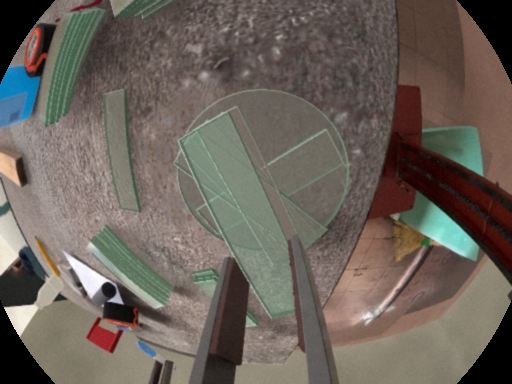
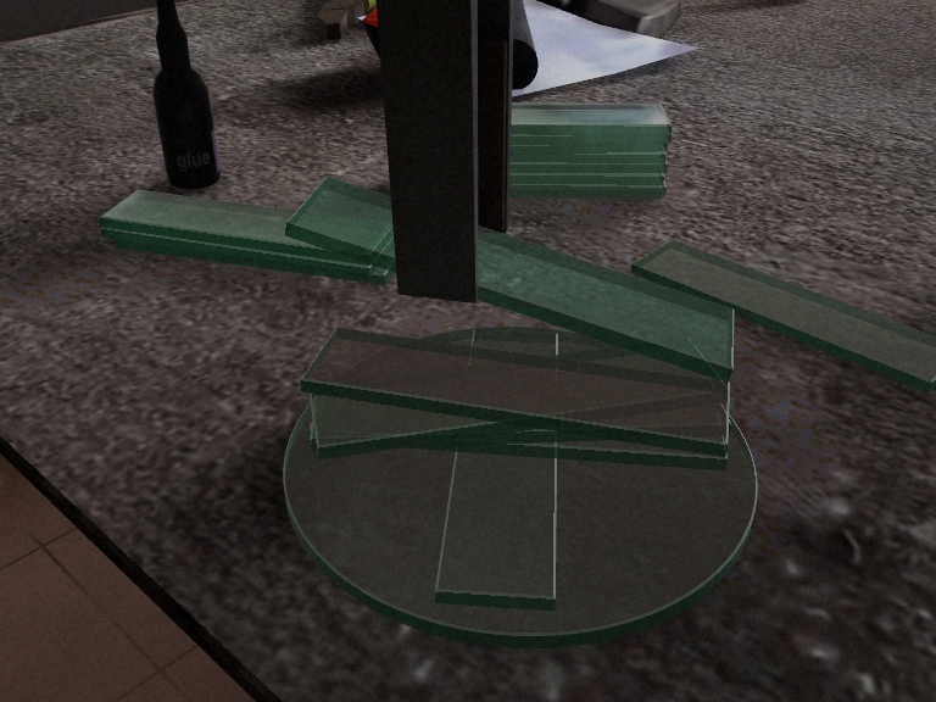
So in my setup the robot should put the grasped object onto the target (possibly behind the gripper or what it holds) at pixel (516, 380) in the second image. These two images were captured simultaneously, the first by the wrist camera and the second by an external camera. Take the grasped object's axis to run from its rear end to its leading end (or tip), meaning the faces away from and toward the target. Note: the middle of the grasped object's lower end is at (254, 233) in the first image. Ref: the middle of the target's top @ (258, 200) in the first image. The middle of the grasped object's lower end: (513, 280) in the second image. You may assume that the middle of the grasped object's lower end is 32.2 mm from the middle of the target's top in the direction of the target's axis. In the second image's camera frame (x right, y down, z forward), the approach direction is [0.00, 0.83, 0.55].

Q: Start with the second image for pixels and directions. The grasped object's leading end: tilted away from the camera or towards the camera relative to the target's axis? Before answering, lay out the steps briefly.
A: If it were straight, the grasped object would be seen about 61° from end-on
It's seen about 58° from end-on
Its rear end leans 61 - 58 = 3° towards the camera, so its leading end points away from the camera
Answer: away

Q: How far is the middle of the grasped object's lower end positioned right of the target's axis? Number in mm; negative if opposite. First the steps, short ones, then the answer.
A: Leading end at (513, 280), target at (516, 380)
Gap along the axis ≈ 32.2 mm
Pushed straight on, it lands at (510, 376)
Its miss has a component of 6.3 px left
Scale that way ≈ 3.45 px/mm
Offset = 6.3 / 3.45 = 1.8 mm
Answer: -1.8

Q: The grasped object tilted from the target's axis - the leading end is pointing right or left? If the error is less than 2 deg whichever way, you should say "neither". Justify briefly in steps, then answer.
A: Leading end at (513, 280)
10 mm back along its center line: (523, 249)
If it were straight, that would be at (515, 247)
The difference has a component of 8.5 px right
At about 3.76 px/mm, that's 8.5 / 3.76 = 2.3 mm
Its rear end leans asin(2.3 / 10) = 13° that way, so its leading end points left
Answer: left

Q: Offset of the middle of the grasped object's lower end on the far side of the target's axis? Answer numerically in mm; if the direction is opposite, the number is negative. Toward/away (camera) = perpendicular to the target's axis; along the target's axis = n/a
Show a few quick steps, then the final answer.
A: The second image: leading end at (513, 280), target at (516, 380)
The first image: leading end at (254, 233), target at (258, 200)
Let g be the gap along the axis, d the offset away from the second image's camera, and s the offset to the right in the second image
s ≈ -1.8 mm
In the second image it looks 27.2 mm out along the axis: 0.82 g + 0.58 d = 27.2
In the first image it looks 0.1 mm across the axis (right is positive): -0.74 d - 0.67 s = 0.1
Solving: g = 32.1 mm, d = 1.5 mm
Answer: +1.5

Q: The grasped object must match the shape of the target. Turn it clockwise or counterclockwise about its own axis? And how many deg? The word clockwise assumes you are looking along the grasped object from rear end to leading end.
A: 0 deg
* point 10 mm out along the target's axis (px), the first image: (257, 208)
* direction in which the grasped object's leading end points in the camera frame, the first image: [0.15, -0.22, 0.96]
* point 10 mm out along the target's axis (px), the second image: (517, 351)
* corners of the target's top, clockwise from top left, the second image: (337, 327), (730, 379), (729, 443), (302, 380)
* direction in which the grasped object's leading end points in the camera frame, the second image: [-0.22, 0.77, 0.60]
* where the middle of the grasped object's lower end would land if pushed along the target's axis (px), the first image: (257, 203)
